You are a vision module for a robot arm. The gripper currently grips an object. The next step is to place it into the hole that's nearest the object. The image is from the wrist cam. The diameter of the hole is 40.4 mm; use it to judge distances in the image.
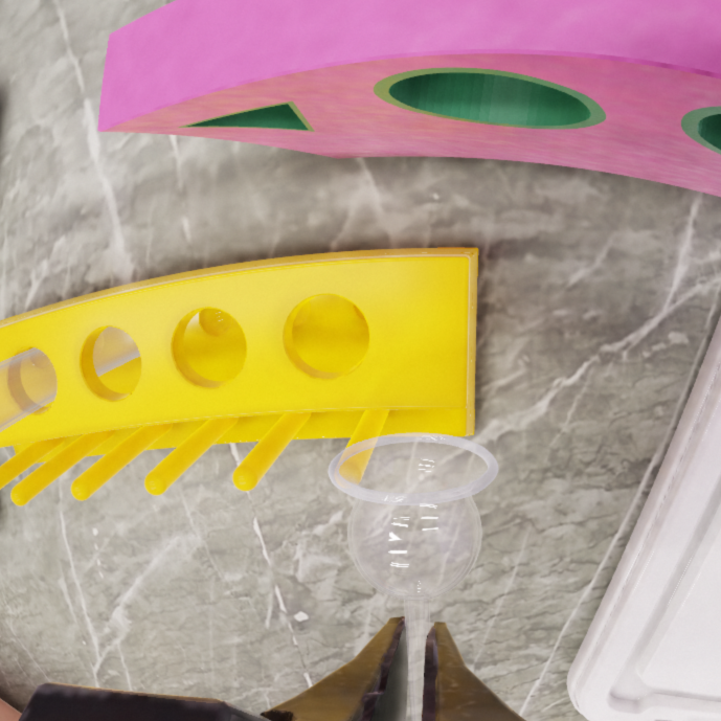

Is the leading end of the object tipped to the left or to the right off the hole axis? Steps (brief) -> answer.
Leading end at (413,459)
50 mm back along its center line: (417,636)
If it were straight, that would be at (401,636)
The difference has a component of 17.0 px to the right
At about 3.77 px/mm, that's 17.0 / 3.77 = 4.5 mm
Its rear end leans asin(4.5 / 50) = 5° that way, so its leading end points to the left
So: Left
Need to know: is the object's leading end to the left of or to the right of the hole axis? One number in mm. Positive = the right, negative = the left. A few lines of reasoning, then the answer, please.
Leading end at (413,459), hole at (490,101)
Gap along the axis ≈ 79.0 mm
Pushed straight in, it lands at (455,84)
Its miss has a component of 36.6 px to the left
Scale that way ≈ 5.23 px/mm
Offset = 36.6 / 5.23 = 7.0 mm
So: -7.0
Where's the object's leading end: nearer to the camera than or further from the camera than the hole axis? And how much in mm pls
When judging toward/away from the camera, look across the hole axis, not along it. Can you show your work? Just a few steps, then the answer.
Leading end at (413,459), hole at (490,101)
Gap along the axis ≈ 79.0 mm
Pushed straight in, it lands at (455,84)
Its miss has a component of 13.5 px nearer to the camera
Scale that way ≈ 1.25 px/mm
Offset = 13.5 / 1.25 = 10.8 mm
So: 10.8 mm nearer
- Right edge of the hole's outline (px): (588,119)
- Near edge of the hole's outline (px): (497,74)
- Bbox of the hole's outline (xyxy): [389, 72, 590, 125]
